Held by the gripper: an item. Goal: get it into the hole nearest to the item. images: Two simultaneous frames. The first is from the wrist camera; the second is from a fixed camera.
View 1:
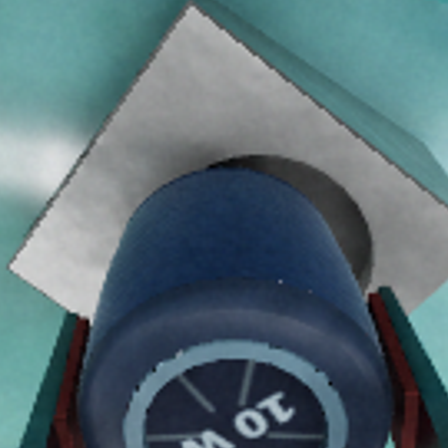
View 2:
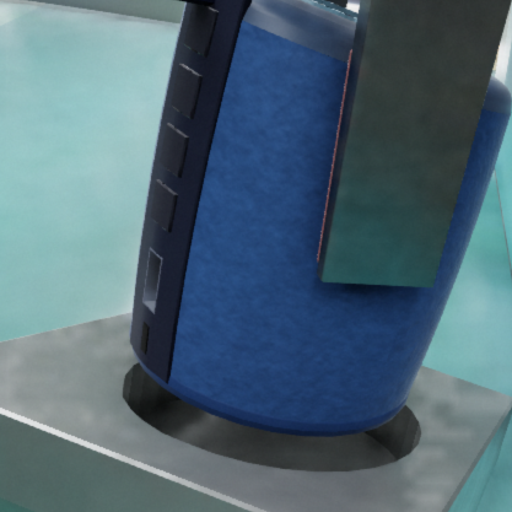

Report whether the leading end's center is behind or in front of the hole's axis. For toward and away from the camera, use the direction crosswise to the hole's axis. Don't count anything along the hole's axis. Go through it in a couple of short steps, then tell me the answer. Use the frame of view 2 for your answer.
View 2: leading end at (276, 361), hole at (280, 400)
View 1: leading end at (225, 269), hole at (259, 261)
Let g be the gap along the axis, d the offset away from view 2's camera, and s the offset to the right in view 2
s ≈ -3.2 mm
In view 2 it looks 10.4 mm out along the axis: 0.92 g + 0.38 d = 10.4
In view 1 it looks -11.1 mm across the axis (right is positive): -0.99 d + 0.12 s = -11.1
Solving: g = 6.8 mm, d = 10.8 mm
Answer: behind

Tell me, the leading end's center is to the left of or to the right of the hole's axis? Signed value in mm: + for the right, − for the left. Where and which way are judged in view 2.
-3.2

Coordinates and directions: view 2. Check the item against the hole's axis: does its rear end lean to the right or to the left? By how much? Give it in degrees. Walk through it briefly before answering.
Leading end at (276, 361)
50 mm back along its center line: (323, 186)
If it were straight, that would be at (314, 179)
The difference has a component of 10.6 px to the right
At about 4.14 px/mm, that's 10.6 / 4.14 = 2.6 mm
Its rear end leans asin(2.6 / 50) = 3° that way, so its leading end points to the left
Answer: 3° right

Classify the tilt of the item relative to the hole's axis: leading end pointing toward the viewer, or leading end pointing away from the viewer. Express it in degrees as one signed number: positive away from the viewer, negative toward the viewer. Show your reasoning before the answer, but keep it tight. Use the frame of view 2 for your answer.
If it were straight, the item would be seen about 70° from end-on
It's seen about 63° from end-on
Its rear end leans 70 - 63 = 7° toward the viewer, so its leading end points away from the viewer
Answer: 7
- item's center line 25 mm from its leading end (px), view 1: (227, 303)
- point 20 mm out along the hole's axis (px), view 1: (255, 288)
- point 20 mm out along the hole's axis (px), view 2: (295, 329)
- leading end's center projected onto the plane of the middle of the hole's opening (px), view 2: (271, 383)
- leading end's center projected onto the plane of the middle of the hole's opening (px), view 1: (227, 260)

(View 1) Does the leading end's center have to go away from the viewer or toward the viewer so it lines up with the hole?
toward
